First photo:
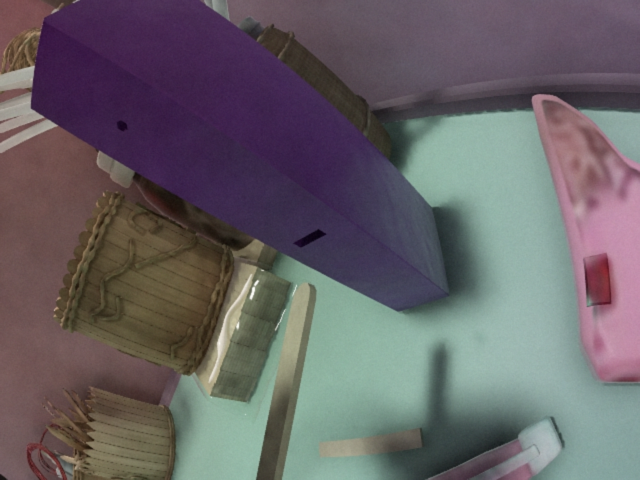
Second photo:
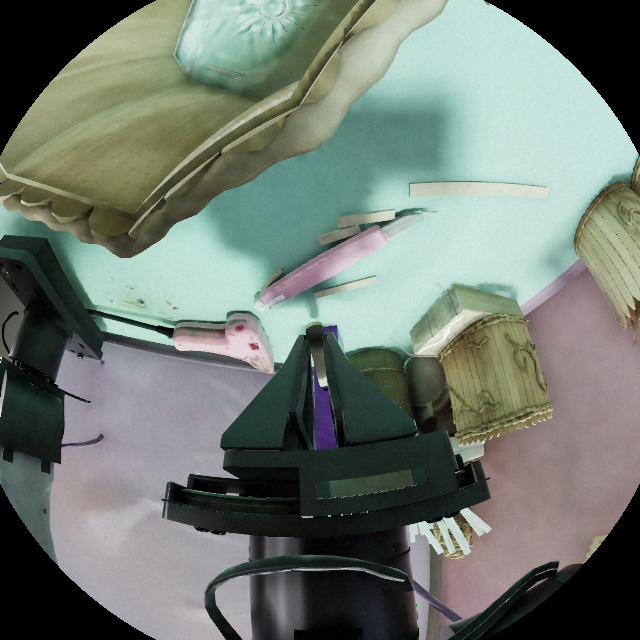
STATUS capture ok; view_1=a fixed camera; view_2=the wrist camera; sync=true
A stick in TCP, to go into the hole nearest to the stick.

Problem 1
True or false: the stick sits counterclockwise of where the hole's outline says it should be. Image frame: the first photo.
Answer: True.
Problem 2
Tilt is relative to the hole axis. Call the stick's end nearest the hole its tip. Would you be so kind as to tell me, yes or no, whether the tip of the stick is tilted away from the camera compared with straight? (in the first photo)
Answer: No
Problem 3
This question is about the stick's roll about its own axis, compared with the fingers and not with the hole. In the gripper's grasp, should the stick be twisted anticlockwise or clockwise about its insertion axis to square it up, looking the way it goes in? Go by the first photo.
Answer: Clockwise
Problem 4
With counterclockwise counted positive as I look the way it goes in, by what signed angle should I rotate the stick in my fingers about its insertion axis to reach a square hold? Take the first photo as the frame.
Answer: -10°
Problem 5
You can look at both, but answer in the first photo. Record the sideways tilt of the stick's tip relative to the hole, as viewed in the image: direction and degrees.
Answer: Right, 7°
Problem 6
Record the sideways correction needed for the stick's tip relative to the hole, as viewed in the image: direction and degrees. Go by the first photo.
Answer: Left, 7°
